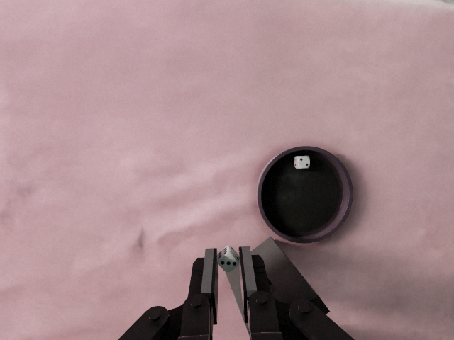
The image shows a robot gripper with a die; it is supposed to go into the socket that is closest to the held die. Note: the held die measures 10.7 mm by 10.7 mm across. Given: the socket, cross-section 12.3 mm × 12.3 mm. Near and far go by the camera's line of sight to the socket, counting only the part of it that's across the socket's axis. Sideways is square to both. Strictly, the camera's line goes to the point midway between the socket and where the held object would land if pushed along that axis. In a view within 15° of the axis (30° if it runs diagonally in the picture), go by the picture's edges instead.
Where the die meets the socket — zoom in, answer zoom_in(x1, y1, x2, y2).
zoom_in(190, 220, 310, 340)
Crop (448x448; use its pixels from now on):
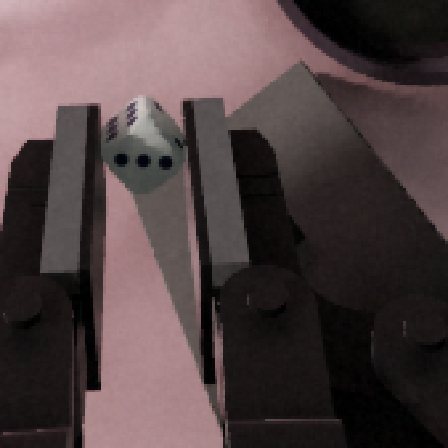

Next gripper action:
Swing the die's back end 11.3° to the near side, pivoting on its leading end. Twist it 7.4° counterclockwise, as seen from its back end. Move the die 4.7 mm right and 1.0 mm to the far side. Then push it straight in.

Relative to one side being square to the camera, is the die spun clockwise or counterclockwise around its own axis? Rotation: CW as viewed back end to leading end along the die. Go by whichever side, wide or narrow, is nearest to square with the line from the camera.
Clockwise
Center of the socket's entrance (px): (275, 256)
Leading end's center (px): (163, 167)
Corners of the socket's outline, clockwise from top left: (236, 255), (291, 213), (317, 257), (259, 302)
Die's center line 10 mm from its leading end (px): (124, 124)

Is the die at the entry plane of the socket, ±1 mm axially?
No
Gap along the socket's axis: 29.8 mm
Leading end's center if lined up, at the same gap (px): (182, 145)
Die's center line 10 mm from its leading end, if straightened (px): (129, 127)
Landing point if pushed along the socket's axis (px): (258, 278)
